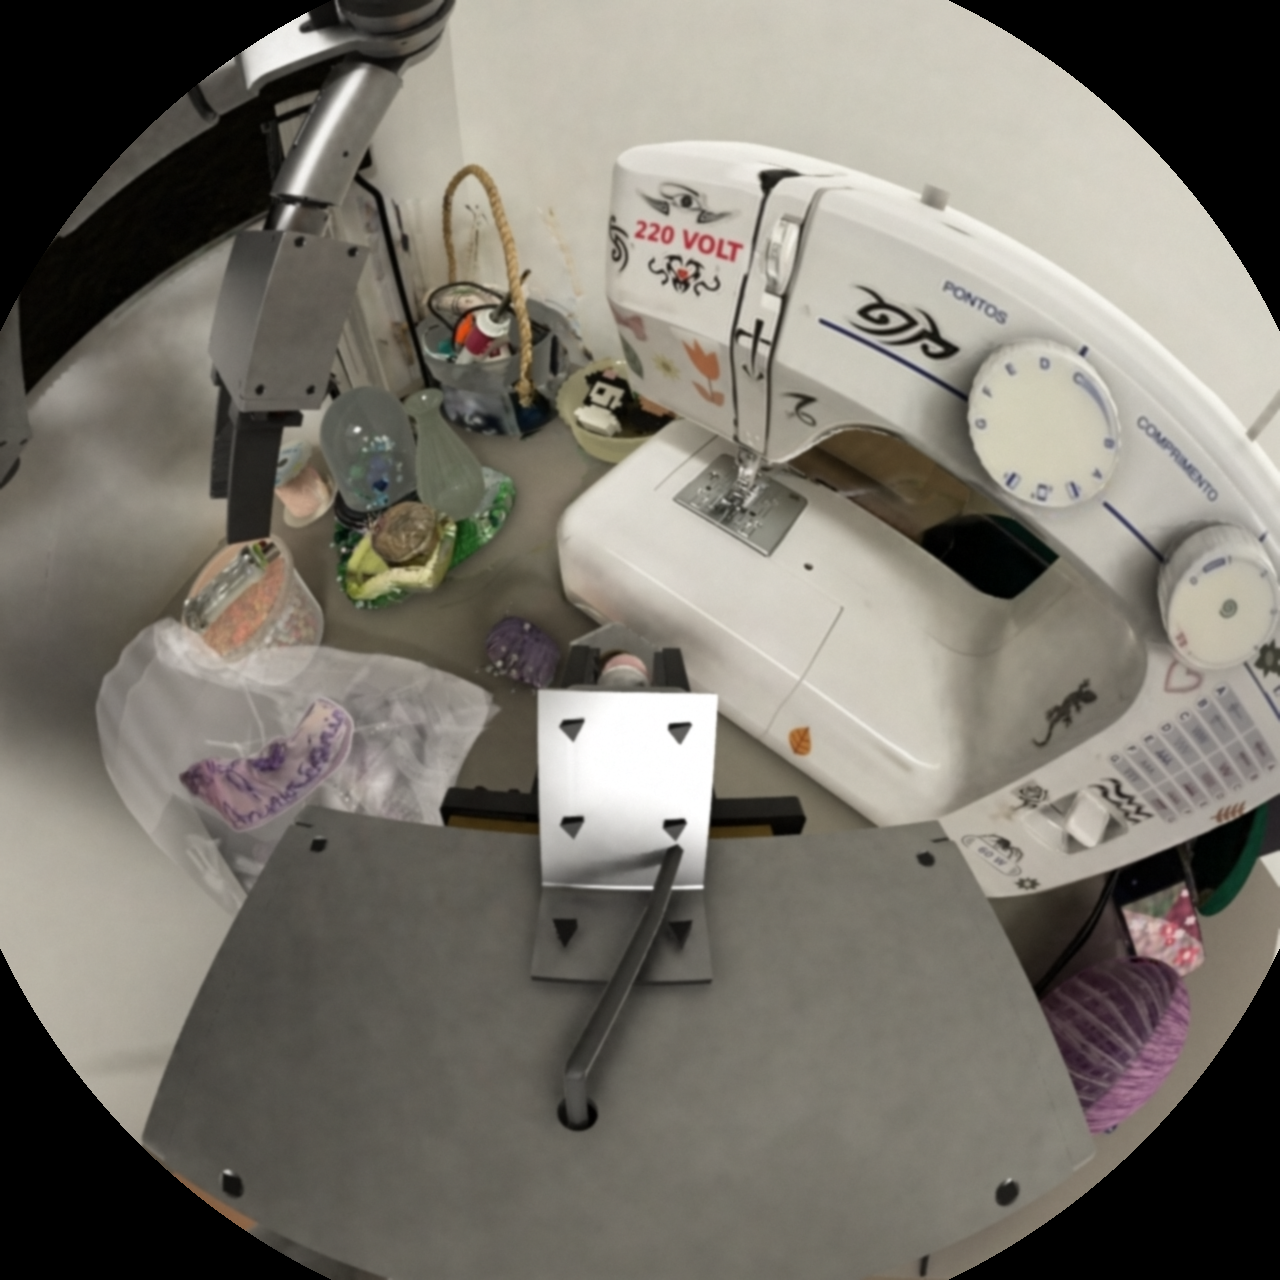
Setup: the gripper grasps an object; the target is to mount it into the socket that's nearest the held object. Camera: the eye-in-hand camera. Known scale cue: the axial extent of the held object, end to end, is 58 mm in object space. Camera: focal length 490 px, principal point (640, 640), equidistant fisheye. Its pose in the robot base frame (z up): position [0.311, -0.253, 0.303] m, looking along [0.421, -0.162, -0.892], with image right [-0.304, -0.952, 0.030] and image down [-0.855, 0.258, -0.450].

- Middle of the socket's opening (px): (616, 674)
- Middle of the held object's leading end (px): (624, 677)
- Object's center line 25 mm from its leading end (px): (624, 684)
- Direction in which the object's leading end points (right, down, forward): [-0.03, -0.04, 1.00]
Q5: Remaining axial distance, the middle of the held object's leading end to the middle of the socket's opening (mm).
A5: Can't tell exactly from nearly end-on: roughly 19 to 45 mm. A look from the side would help.
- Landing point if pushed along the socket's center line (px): (616, 671)
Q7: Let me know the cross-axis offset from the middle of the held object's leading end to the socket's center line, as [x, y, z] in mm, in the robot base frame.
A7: [-1.3, 0.5, -0.7]
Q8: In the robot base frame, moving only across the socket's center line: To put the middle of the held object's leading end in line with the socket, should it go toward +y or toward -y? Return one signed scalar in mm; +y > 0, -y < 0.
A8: 0.5
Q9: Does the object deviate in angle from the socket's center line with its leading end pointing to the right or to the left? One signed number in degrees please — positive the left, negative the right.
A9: -8
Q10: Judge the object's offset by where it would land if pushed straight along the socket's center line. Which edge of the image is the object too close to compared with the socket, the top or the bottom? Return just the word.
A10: top
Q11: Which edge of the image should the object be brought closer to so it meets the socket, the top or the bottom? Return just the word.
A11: bottom
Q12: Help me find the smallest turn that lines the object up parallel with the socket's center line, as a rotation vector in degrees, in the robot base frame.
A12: [7, -2, 4]
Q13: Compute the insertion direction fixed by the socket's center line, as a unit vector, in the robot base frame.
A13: [0.49, 0.00, -0.87]
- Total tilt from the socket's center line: 8°
